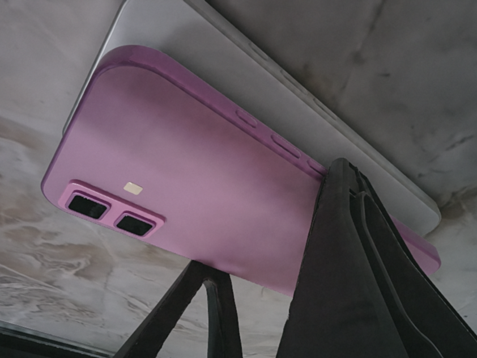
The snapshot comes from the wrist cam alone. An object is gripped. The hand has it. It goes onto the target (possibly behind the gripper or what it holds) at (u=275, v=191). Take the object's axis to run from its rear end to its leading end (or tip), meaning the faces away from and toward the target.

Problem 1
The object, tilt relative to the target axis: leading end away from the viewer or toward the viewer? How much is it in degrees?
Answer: toward, 3°
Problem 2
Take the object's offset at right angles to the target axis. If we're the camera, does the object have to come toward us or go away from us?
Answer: toward us
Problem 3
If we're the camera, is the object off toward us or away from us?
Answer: away from us
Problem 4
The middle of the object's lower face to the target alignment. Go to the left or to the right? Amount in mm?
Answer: right, 3.4 mm
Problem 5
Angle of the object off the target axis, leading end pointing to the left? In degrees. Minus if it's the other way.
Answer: -1
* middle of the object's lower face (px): (267, 223)
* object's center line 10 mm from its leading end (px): (267, 245)
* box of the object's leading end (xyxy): [40, 18, 447, 296]
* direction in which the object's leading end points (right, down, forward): [0.03, -0.82, 0.57]
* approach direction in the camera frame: [0.01, -0.79, 0.62]
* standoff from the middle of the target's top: 11.1 mm
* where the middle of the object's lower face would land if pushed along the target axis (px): (267, 201)
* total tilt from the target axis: 4°
